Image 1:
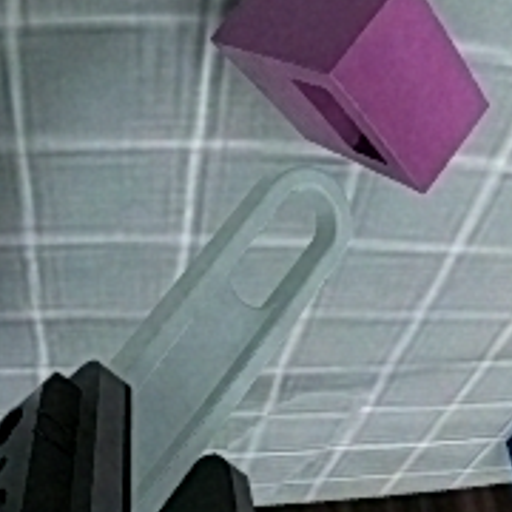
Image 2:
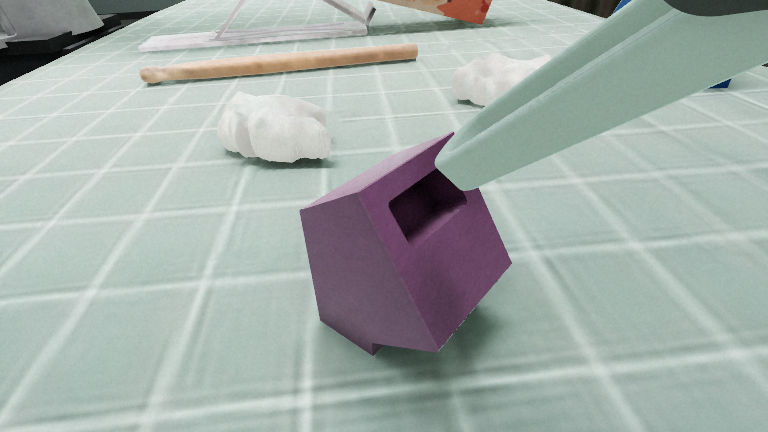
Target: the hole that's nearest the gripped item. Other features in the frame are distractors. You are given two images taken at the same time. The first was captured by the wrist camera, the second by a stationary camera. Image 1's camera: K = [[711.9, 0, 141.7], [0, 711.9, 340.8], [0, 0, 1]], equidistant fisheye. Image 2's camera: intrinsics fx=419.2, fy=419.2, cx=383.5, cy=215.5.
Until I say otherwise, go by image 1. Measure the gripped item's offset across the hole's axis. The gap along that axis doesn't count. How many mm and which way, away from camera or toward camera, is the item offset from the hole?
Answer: 7 mm toward the camera.
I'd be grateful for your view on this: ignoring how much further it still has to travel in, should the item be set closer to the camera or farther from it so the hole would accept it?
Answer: farther
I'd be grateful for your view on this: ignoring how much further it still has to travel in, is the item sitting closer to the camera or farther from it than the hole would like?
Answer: closer
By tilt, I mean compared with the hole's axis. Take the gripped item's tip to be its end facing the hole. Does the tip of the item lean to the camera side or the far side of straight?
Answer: It leans to the far side, by 13°.
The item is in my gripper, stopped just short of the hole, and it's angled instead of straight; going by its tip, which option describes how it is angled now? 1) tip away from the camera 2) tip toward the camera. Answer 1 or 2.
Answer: 1
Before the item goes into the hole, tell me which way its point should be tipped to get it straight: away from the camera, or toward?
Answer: Toward
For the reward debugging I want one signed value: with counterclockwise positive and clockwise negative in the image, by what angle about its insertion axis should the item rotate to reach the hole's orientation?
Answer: -14°
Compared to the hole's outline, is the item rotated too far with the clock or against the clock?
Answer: against
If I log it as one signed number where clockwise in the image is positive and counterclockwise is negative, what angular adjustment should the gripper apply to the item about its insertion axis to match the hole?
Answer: 14°
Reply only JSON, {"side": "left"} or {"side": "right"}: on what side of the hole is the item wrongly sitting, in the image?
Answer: {"side": "right"}
